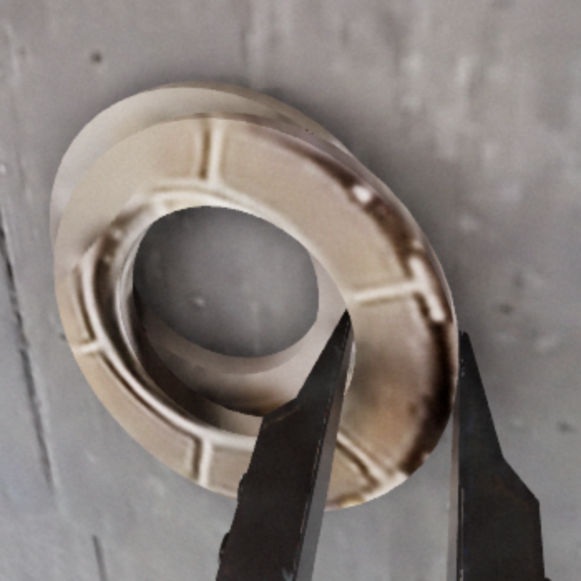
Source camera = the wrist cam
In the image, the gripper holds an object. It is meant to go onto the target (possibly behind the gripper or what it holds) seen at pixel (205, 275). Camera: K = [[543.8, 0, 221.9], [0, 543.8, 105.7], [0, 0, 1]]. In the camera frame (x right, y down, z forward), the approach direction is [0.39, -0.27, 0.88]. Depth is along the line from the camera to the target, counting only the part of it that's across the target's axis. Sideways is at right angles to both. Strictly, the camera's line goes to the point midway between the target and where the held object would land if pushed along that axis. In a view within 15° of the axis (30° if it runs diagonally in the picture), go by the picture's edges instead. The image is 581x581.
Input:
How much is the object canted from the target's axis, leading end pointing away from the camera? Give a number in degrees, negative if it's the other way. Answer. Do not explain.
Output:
3
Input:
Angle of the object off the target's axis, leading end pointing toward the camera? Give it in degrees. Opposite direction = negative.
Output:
-3
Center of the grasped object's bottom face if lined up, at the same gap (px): (197,285)
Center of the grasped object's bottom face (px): (236,309)
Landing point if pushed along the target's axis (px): (243,298)
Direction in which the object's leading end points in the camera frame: [0.38, -0.21, 0.90]
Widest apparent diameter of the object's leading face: 425 px
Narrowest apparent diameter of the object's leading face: 335 px
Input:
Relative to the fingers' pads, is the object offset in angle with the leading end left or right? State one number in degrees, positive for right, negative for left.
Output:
0
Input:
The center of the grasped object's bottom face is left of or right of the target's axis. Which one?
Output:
Right
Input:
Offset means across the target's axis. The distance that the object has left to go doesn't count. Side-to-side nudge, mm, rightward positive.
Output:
-12 mm
